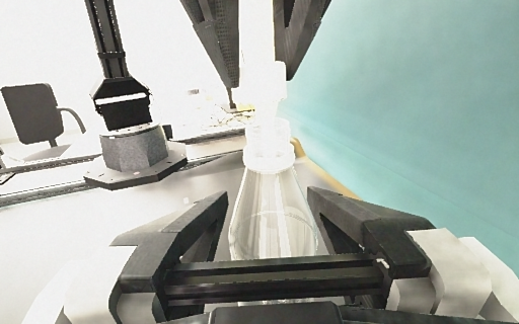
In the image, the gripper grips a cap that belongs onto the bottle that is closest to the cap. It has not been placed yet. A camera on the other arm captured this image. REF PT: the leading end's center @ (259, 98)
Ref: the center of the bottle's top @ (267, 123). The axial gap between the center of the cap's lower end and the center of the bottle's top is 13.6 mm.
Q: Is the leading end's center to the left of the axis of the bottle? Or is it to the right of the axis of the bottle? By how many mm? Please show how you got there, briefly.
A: Leading end at (259, 98), bottle at (267, 123)
Gap along the axis ≈ 13.6 mm
Pushed straight on, it lands at (261, 122)
Its miss has a component of 6.4 px to the left
Scale that way ≈ 1.71 px/mm
Offset = 6.4 / 1.71 = 3.7 mm
Answer: Left, 3.7 mm

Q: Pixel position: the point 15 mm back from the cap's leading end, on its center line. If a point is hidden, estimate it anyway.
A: (257, 70)

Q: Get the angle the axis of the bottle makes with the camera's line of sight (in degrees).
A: 73°

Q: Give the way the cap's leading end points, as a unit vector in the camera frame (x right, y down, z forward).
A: [0.08, 0.90, 0.43]

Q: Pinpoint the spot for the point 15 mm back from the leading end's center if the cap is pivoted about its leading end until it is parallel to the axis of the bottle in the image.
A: (258, 70)
